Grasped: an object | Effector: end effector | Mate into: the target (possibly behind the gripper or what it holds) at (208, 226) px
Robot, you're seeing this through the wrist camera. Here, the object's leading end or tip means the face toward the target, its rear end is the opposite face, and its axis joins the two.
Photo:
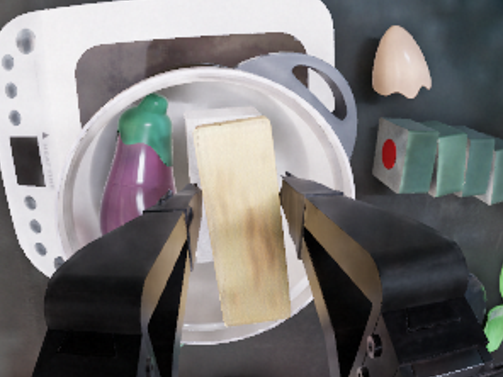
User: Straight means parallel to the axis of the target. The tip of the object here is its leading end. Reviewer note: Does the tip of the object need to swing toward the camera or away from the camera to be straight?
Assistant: The tip needs to swing 6° toward the camera.
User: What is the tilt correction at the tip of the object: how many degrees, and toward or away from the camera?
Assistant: 6° toward the camera
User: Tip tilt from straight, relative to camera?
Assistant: 6° away from the camera.
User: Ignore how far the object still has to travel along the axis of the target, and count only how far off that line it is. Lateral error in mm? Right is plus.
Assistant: 13.4 mm
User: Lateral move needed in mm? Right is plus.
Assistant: -13.4 mm
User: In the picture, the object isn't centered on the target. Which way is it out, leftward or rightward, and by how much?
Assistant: Rightward, 13.4 mm
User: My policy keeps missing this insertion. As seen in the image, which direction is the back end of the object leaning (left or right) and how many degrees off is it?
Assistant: Left, 4 degrees
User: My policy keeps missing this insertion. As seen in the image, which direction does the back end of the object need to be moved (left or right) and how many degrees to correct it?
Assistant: Right, 4 degrees
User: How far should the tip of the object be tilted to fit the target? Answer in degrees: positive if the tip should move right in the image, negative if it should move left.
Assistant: -4°
